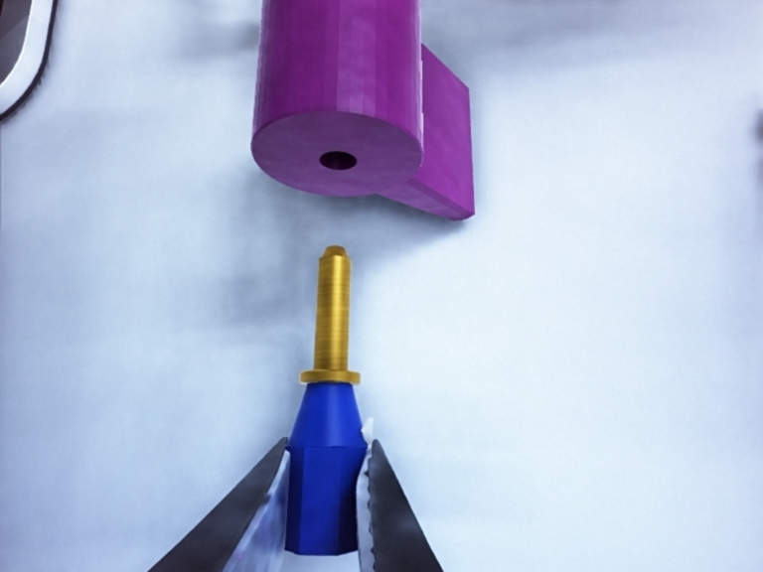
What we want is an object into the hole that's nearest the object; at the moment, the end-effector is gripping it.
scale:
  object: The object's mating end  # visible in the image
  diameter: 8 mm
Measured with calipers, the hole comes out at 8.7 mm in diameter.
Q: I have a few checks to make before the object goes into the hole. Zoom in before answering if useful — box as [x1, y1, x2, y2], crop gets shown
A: [150, 50, 490, 390]
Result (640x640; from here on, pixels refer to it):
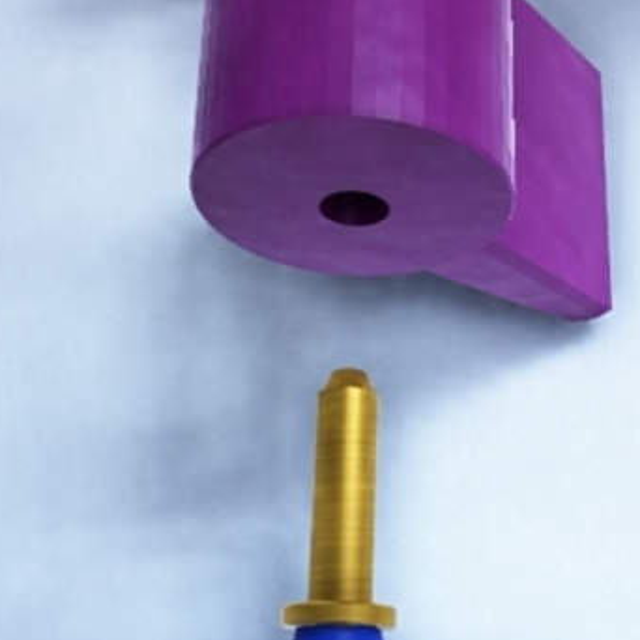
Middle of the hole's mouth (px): [354, 209]
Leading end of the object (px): [349, 373]
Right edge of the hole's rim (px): [389, 211]
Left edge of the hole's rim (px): [318, 207]
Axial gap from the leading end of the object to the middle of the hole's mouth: 17.2 mm
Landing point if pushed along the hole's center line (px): [352, 253]
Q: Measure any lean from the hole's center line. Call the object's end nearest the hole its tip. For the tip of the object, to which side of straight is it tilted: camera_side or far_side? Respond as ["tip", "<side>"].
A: ["tip", "far_side"]
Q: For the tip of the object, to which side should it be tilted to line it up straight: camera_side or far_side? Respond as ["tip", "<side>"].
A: ["tip", "camera_side"]
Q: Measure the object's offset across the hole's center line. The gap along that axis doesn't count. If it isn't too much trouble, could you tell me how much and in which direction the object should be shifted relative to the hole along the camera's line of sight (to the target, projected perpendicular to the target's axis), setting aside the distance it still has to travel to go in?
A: 12.0 mm toward the camera
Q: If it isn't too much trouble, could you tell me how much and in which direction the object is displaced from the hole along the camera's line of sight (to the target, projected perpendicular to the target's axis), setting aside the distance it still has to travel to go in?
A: 12.0 mm away from the camera
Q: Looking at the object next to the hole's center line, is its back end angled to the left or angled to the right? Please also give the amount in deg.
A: Left, 1°
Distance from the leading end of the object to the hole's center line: 12.0 mm
